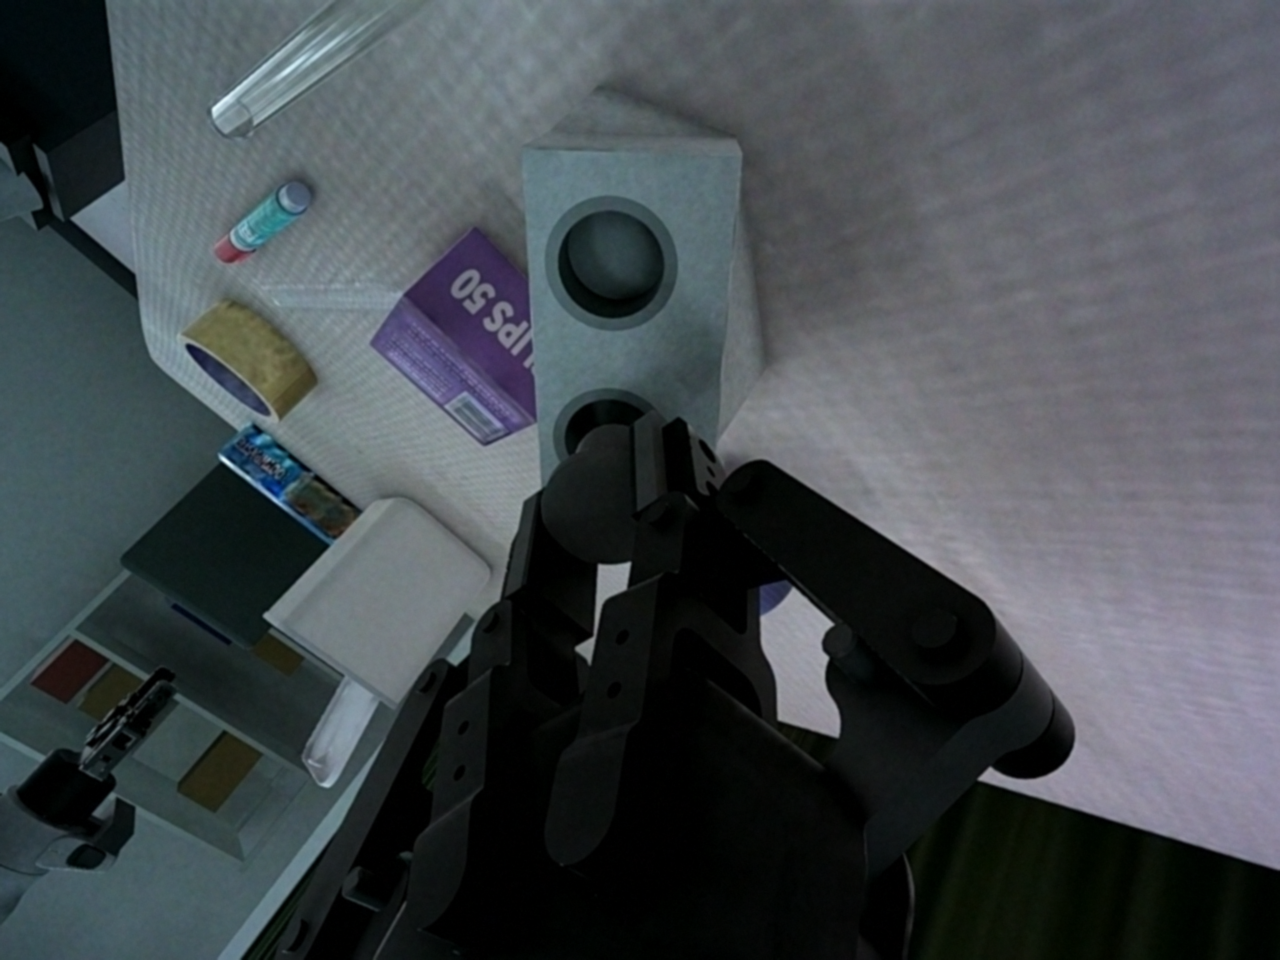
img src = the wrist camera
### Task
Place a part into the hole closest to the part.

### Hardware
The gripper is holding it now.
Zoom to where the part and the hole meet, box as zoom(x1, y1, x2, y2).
zoom(490, 350, 700, 560)
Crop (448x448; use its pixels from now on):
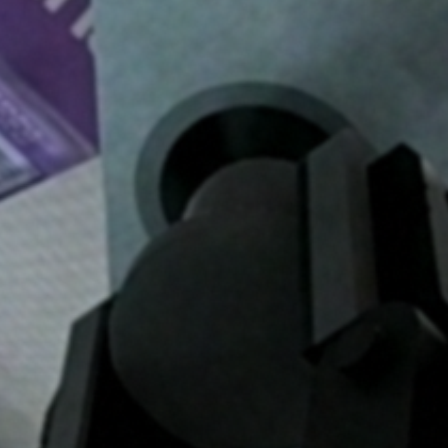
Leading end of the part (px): (269, 230)
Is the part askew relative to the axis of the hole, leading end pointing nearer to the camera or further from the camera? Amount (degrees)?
0°
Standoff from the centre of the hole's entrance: 8.1 mm
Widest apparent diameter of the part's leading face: 170 px
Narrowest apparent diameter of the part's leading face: 147 px
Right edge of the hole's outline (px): (355, 216)
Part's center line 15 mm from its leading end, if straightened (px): (257, 293)
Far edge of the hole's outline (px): (240, 279)
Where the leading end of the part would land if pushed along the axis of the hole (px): (275, 200)
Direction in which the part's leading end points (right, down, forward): [0.07, -0.51, 0.86]
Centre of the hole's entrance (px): (257, 196)
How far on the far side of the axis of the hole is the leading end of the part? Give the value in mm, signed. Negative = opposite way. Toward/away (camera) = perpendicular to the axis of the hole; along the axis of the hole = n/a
0.1
